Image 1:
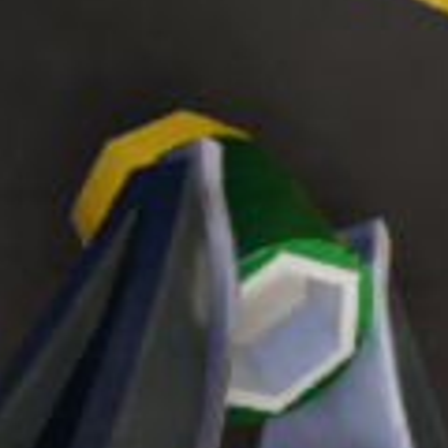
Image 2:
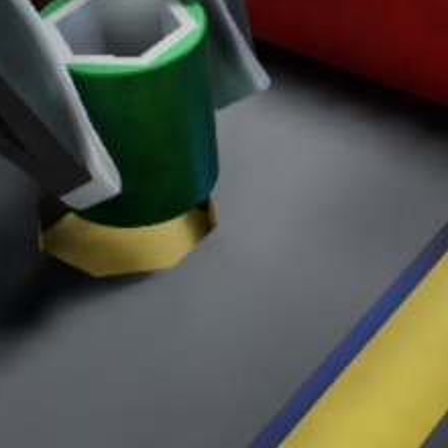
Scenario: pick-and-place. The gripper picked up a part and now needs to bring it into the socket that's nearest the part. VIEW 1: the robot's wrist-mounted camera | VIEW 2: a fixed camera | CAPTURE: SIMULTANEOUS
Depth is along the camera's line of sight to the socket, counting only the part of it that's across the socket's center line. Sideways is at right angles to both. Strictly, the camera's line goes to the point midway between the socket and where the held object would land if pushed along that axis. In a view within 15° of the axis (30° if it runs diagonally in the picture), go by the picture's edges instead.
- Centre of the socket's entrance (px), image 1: (173, 203)
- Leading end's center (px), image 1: (203, 215)
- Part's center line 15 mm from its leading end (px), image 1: (248, 285)
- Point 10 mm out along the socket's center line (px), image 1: (197, 242)
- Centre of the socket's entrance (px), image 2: (126, 213)
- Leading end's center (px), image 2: (137, 175)
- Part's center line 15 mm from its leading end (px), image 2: (125, 84)
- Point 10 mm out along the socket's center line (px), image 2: (120, 156)
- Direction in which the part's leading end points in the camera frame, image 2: [0.03, 0.80, 0.60]
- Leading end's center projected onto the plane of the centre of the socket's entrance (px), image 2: (141, 221)
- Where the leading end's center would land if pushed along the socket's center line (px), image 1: (183, 184)
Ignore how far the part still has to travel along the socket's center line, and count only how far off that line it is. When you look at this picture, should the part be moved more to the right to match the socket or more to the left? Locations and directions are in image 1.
left
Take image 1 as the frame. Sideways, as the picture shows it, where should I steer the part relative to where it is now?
Further left
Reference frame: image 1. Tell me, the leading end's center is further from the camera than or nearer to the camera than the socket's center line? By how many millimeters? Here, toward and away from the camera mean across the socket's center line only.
1.6 mm nearer
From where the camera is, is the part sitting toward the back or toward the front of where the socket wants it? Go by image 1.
front
